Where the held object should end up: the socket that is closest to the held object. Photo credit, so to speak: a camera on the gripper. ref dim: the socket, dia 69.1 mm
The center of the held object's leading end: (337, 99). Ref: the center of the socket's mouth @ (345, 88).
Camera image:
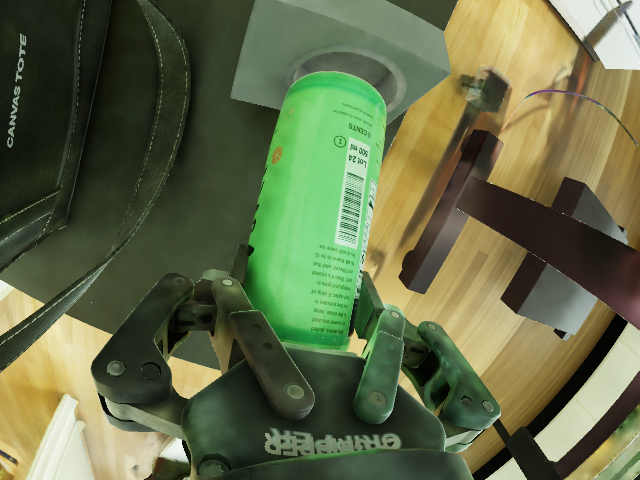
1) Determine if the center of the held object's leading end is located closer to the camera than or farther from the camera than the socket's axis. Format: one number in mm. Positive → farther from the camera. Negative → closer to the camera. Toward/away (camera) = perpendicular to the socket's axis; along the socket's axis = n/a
2.5

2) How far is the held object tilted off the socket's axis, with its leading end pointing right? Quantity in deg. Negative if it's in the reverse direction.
5

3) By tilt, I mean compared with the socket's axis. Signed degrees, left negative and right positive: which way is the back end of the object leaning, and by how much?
-5°

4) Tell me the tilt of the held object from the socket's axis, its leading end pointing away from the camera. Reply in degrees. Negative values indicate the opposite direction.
0
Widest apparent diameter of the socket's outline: 104 px
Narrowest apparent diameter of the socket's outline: 64 px
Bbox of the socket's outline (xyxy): [293, 51, 397, 116]
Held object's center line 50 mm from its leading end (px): (323, 165)
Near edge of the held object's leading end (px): (339, 69)
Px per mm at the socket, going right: 1.5
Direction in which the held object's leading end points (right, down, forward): [0.18, -0.97, 0.19]
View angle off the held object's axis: 53°
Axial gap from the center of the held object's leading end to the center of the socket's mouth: 8.7 mm
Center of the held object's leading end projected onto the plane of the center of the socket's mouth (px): (338, 89)
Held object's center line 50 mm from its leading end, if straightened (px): (330, 166)
